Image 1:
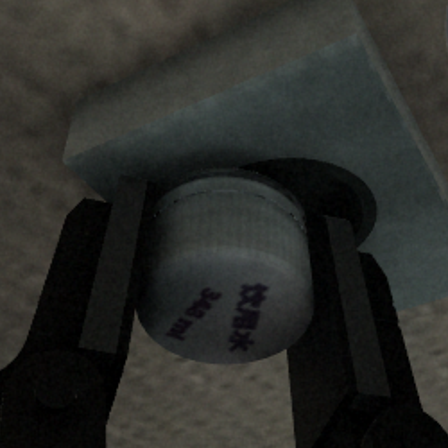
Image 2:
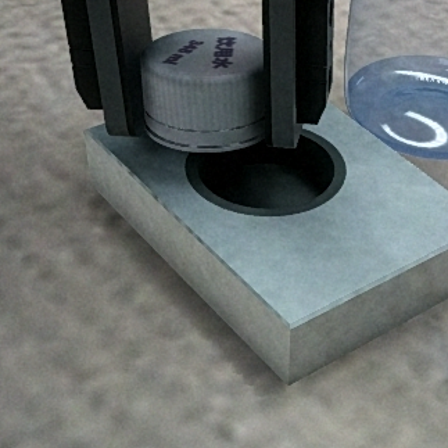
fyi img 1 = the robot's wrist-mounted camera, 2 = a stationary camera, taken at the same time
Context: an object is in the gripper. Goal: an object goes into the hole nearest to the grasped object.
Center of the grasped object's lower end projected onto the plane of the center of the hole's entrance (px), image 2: (212, 149)
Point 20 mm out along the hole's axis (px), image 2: (267, 96)
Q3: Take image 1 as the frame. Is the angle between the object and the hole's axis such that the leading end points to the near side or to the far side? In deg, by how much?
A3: 7 deg to the far side
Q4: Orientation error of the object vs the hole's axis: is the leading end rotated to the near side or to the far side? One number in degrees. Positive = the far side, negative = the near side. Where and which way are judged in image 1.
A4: +7
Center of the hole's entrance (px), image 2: (266, 166)
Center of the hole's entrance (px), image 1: (283, 221)
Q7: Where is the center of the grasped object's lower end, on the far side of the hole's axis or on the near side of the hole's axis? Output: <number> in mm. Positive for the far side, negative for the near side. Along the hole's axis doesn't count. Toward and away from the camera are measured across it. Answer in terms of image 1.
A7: -9.1
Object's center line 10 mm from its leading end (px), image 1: (223, 271)
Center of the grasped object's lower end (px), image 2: (211, 122)
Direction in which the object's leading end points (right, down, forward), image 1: [0.00, -0.54, 0.84]
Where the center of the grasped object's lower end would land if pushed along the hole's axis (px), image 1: (224, 197)
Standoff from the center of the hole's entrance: 7.8 mm
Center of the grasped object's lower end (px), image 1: (224, 229)
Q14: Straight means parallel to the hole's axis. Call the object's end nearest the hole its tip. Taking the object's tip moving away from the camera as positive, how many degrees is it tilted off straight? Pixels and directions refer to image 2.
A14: -7°
